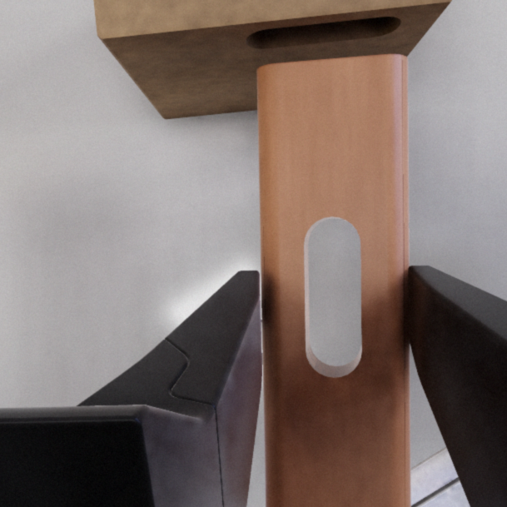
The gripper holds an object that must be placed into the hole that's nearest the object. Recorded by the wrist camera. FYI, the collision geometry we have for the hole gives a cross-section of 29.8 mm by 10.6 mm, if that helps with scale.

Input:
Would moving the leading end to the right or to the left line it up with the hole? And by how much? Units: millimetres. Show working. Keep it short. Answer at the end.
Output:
Leading end at (330,66), hole at (322,33)
Gap along the axis ≈ 6.5 mm
Pushed straight in, it lands at (327,32)
Its miss has a component of 5.3 px to the right
Scale that way ≈ 5.26 px/mm
Offset = 5.3 / 5.26 = 1.0 mm
Answer: left, 1.0 mm

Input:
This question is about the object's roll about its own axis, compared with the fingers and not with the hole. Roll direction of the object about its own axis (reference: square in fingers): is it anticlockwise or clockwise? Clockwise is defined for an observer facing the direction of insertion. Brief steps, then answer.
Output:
Across its leading end, its midline runs from (258,72) to (407,60)
Square in the fingers, that would run from (256,68) to (404,64)
So it's rolled about 10° anticlockwise
Answer: anticlockwise

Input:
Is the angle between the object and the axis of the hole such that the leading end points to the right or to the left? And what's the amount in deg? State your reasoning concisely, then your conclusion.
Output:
Leading end at (330,66)
50 mm back along its center line: (334,322)
If it were straight, that would be at (353,321)
The difference has a component of 18.9 px to the left
At about 5.12 px/mm, that's 18.9 / 5.12 = 3.7 mm
Its back end leans asin(3.7 / 50) = 4° that way, so its leading end points to the right
Answer: right, 4°

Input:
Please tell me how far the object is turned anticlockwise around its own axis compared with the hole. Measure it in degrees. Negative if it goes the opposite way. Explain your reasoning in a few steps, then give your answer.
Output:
Across its leading end, its midline runs from (258,72) to (407,60)
Matched to the hole, that would run from (256,68) to (404,64)
So it's rolled about 10° anticlockwise
Answer: 10

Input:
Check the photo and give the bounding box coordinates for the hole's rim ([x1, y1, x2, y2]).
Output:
[246, 16, 400, 48]

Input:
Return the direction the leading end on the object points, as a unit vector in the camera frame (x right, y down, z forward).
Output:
[-0.02, -1.00, -0.05]
